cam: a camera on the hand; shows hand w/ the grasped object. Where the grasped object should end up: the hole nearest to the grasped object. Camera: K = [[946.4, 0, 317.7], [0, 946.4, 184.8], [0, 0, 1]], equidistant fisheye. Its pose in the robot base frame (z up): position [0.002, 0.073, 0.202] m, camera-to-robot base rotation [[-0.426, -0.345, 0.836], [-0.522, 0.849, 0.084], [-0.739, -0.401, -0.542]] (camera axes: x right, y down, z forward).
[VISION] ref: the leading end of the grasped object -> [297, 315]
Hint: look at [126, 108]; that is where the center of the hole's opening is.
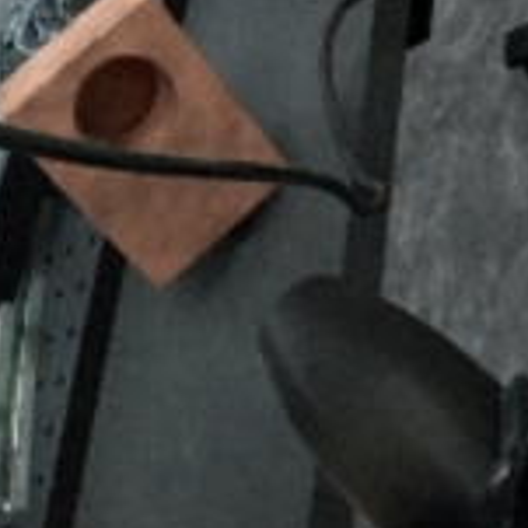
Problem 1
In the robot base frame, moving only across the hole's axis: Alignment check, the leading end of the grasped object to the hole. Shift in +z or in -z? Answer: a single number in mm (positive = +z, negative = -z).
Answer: -1.1
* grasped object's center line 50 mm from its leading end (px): [444, 464]
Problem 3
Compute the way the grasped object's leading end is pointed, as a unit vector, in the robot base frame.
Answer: [0.94, -0.08, 0.33]
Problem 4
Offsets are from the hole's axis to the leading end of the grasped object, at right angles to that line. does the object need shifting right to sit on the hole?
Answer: yes
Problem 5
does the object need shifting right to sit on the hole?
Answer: yes
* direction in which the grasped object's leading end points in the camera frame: [-0.60, -0.53, 0.60]
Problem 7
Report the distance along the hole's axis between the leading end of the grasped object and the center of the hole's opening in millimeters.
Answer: Can't tell exactly from this far: about 148 to 185 mm. A closer look would settle it.
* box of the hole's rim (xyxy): [73, 54, 178, 159]
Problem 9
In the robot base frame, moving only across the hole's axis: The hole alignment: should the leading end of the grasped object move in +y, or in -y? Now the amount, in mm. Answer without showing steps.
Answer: -y, 2.9 mm
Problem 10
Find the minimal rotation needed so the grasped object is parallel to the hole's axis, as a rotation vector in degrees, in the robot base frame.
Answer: [0, 19, 5]
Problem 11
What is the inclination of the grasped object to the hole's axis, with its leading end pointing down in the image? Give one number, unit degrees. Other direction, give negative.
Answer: -14.9
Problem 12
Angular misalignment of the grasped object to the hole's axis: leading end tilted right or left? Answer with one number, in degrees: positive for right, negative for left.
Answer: -12.6
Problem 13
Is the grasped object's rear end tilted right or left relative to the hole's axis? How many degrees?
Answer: right, 12.6°
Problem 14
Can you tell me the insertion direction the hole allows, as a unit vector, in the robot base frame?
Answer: [1.00, 0.00, 0.00]
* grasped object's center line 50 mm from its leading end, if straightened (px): [407, 436]
